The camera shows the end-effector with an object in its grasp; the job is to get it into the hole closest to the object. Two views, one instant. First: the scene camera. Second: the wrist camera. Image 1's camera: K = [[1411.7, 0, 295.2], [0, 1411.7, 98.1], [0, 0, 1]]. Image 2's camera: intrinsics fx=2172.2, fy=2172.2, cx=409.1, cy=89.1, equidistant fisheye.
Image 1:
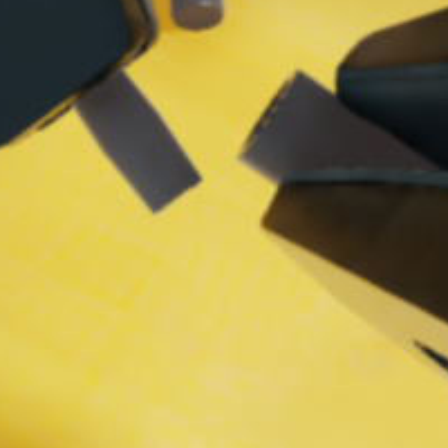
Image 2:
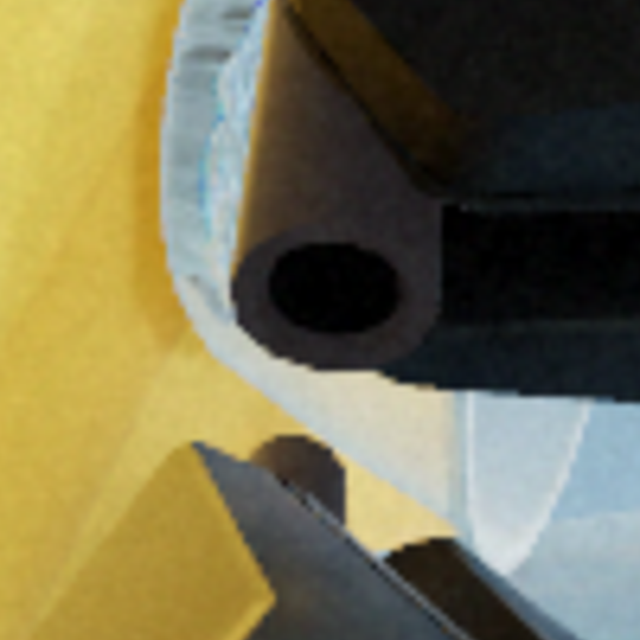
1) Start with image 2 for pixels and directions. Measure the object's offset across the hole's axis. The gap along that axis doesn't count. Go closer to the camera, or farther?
Closer.
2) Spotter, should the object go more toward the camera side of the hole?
Yes
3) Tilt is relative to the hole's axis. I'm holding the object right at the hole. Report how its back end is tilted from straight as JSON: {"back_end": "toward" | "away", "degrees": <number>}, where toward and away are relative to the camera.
{"back_end": "toward", "degrees": 20}
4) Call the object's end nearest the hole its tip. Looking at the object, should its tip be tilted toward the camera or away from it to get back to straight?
toward
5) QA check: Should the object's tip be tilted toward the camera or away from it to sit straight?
The tip should be tilted 20° toward the camera.
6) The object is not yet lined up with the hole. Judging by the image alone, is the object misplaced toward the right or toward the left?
Toward the left
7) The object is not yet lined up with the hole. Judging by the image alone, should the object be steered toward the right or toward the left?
Toward the right
